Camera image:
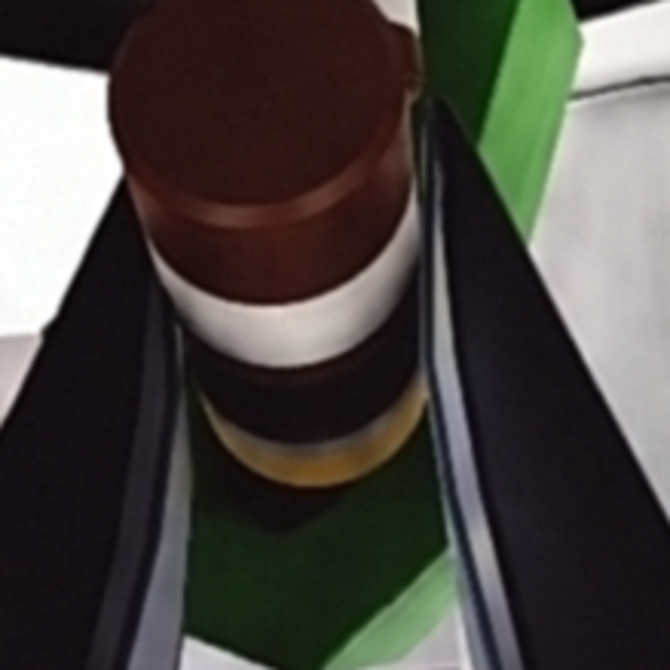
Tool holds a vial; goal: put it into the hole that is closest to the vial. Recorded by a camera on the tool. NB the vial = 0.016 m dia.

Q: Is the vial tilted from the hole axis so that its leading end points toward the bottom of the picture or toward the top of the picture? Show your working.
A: Leading end at (315, 370)
30 mm back along its center line: (276, 182)
If it were straight, that would be at (205, 321)
The difference has a component of 140.4 px toward the top of the picture
At about 18.05 px/mm, that's 140.4 / 18.05 = 7.8 mm
Its back end leans asin(7.8 / 30) = 15° that way, so its leading end points toward the bottom of the picture
=> down
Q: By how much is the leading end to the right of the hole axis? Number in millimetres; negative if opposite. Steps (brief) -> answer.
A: Leading end at (315, 370), hole at (261, 408)
Gap along the axis ≈ 23.1 mm
Pushed straight in, it lands at (375, 397)
Its miss has a component of 113.9 px to the right
Scale that way ≈ 12.11 px/mm
Offset = 113.9 / 12.11 = 9.4 mm
=> 9.4
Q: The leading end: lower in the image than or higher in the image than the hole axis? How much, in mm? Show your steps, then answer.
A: Leading end at (315, 370), hole at (261, 408)
Gap along the axis ≈ 23.1 mm
Pushed straight in, it lands at (375, 397)
Its miss has a component of 9.3 px toward the top of the picture
Scale that way ≈ 13.06 px/mm
Offset = 9.3 / 13.06 = 0.7 mm
=> higher, 0.7 mm
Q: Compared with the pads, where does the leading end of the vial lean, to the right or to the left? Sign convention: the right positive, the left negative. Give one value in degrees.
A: 1
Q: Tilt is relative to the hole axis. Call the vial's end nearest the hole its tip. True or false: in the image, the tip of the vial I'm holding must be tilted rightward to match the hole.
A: True
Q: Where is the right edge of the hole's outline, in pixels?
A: (374, 406)
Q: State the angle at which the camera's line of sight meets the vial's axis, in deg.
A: 21°
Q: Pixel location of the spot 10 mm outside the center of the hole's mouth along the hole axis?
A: (230, 398)
